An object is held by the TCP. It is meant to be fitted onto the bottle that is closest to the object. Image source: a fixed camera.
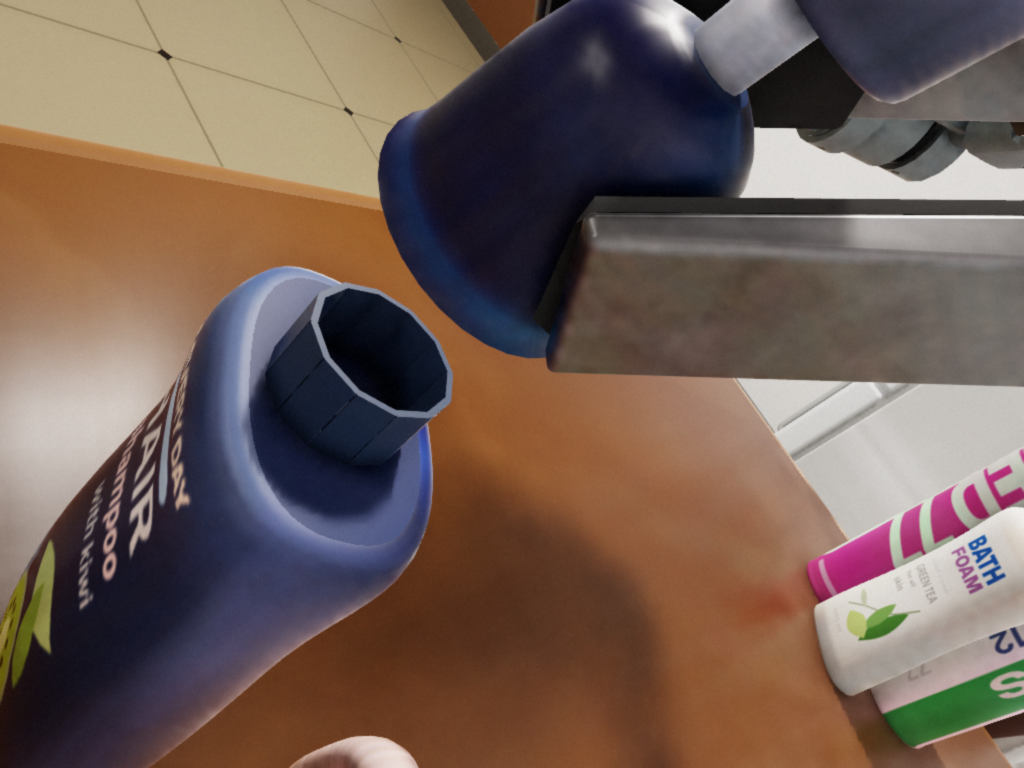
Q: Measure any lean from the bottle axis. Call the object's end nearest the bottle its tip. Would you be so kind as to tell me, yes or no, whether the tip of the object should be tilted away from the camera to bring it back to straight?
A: No

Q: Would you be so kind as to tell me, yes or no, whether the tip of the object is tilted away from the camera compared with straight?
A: Yes

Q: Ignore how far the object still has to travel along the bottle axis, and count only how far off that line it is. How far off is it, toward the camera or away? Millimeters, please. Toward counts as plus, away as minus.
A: +12.3 mm

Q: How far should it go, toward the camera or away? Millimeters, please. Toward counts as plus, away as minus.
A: -12.3 mm

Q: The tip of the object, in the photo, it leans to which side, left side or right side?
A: left
